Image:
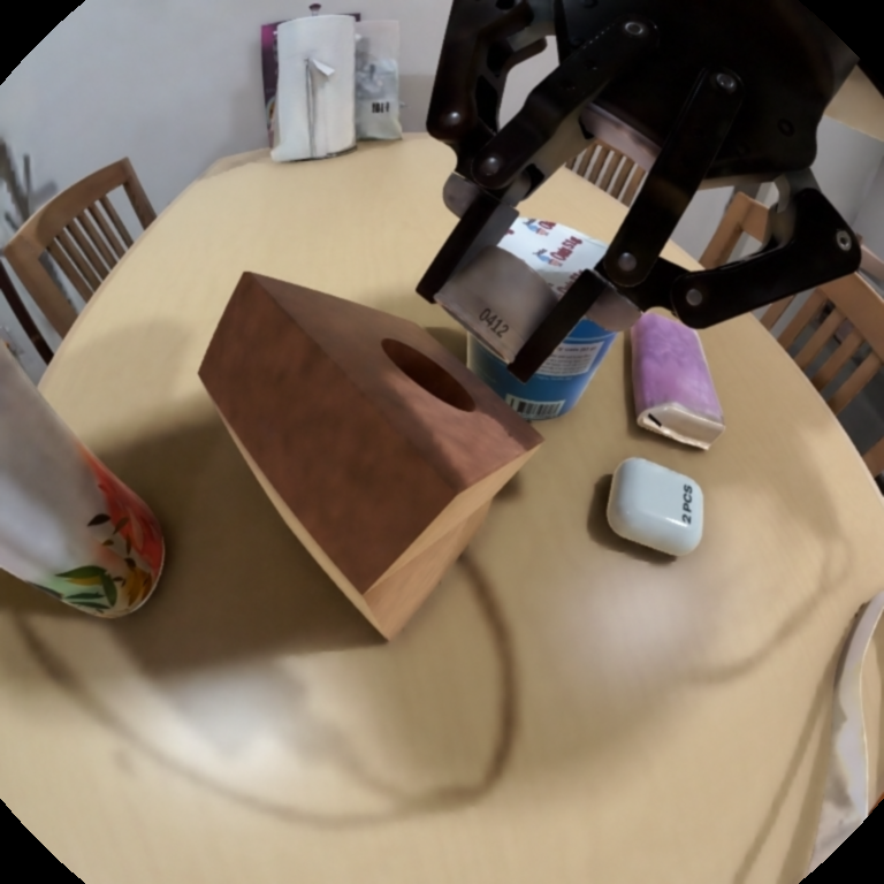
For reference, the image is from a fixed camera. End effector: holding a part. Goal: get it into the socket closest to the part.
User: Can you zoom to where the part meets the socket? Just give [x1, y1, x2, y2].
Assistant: [340, 210, 560, 430]
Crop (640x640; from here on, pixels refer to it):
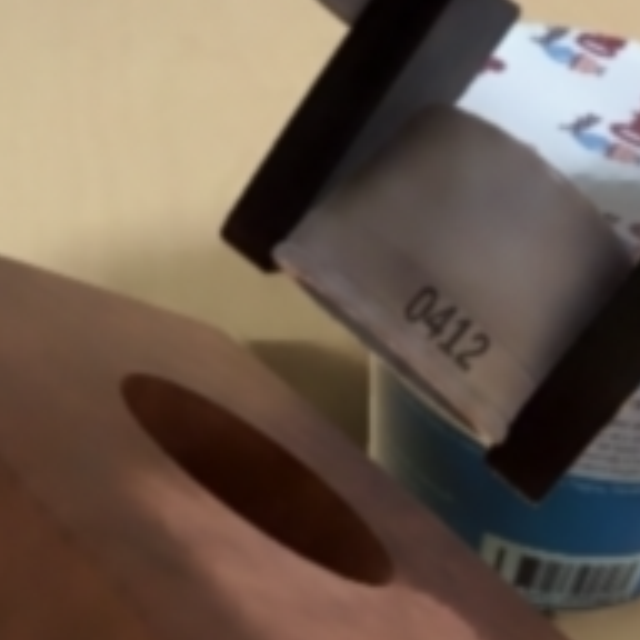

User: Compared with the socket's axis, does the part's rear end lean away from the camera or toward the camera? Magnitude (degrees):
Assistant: Away, 9 degrees

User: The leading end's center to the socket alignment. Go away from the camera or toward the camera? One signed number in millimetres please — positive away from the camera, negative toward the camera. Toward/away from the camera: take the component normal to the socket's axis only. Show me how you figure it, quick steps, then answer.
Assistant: Leading end at [388, 356], socket at [261, 474]
Gap along the axis ≈ 15.8 mm
Pushed straight in, it lands at [297, 472]
Its miss has a component of 23.0 px away from the camera
Scale that way ≈ 2.22 px/mm
Offset = 23.0 / 2.22 = 10.4 mm
So: -10.4

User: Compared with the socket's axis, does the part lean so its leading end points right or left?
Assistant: Left

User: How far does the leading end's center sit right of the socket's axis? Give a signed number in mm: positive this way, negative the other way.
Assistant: 2.8

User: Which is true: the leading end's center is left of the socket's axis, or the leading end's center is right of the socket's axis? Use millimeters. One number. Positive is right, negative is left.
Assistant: 2.8

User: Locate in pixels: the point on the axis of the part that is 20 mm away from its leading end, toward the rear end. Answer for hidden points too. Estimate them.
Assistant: [512, 216]

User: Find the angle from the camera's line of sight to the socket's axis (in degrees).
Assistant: 76 degrees

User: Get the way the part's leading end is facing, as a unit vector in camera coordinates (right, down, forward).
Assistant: [-0.65, 0.73, 0.20]
